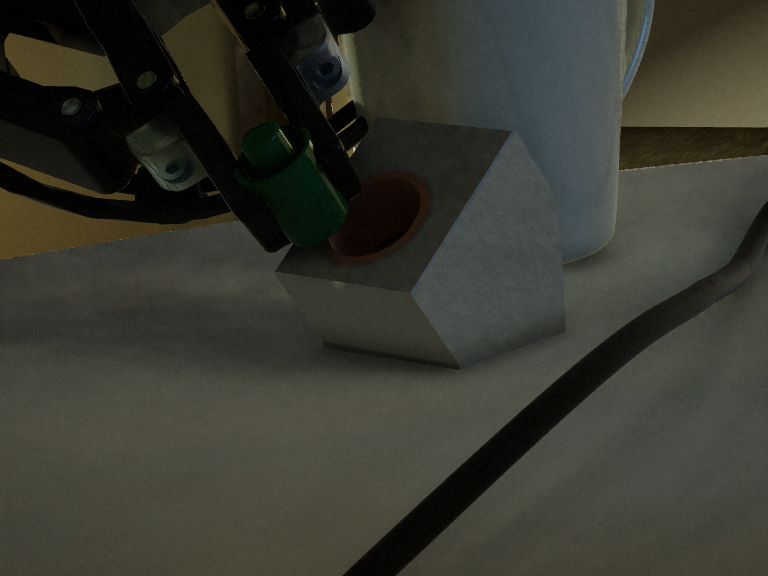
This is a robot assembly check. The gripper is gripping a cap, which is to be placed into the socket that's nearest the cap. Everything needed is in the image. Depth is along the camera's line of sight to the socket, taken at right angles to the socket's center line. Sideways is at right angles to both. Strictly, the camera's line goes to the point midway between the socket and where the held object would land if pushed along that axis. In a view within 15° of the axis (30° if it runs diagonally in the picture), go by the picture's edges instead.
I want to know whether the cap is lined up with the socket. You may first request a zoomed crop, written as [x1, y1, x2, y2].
[130, 60, 450, 380]
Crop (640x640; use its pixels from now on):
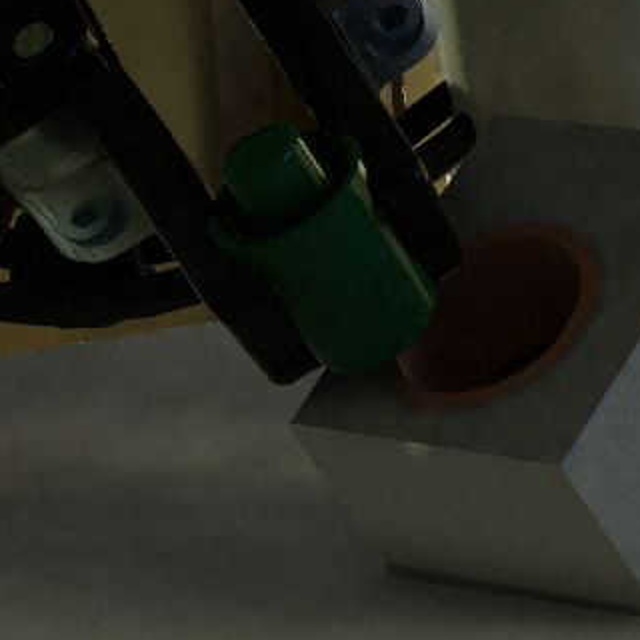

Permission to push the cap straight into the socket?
No. Tilt the cap's tail end 4° toward the viewer, pivoting on its leading end. Move the cap 11.0 mm to the right and 6.3 mm toward the viewer. Then slide it straight in.

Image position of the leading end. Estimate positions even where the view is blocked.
[377, 324]

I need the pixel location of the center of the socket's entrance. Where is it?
[488, 314]

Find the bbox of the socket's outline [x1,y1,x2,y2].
[396, 237, 581, 393]

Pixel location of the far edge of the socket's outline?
[452, 263]

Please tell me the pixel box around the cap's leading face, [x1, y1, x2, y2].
[315, 274, 438, 375]

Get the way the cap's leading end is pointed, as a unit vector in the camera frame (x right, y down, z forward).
[0.46, 0.68, 0.57]

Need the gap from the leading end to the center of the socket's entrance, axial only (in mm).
3.0 mm

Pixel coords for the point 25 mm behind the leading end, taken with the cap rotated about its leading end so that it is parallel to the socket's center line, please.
[273, 176]

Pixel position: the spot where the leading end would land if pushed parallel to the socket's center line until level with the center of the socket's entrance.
[388, 341]
